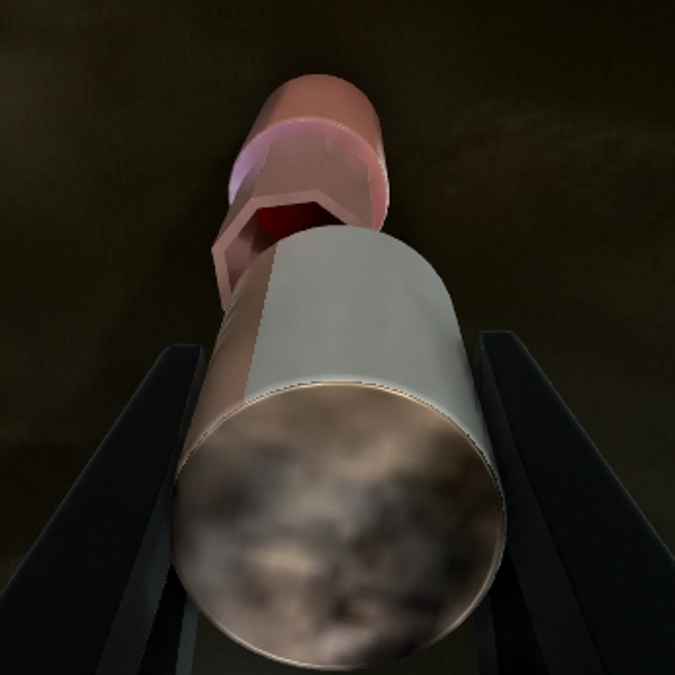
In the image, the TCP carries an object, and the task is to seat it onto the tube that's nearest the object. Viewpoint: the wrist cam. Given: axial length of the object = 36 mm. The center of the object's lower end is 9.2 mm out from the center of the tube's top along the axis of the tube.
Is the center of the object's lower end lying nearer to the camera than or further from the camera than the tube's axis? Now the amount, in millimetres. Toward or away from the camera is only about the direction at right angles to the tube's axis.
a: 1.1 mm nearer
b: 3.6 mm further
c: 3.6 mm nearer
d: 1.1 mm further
b
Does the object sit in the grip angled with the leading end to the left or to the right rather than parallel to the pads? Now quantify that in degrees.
right, 1 deg
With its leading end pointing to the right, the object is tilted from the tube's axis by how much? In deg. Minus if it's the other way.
0
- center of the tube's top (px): [296, 269]
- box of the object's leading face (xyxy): [225, 223, 455, 435]
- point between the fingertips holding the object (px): [338, 378]
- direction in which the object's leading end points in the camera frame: [-0.01, -0.27, 0.96]
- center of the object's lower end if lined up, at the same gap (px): [292, 298]
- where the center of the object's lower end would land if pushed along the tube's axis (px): [341, 301]
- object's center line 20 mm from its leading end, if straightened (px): [337, 423]
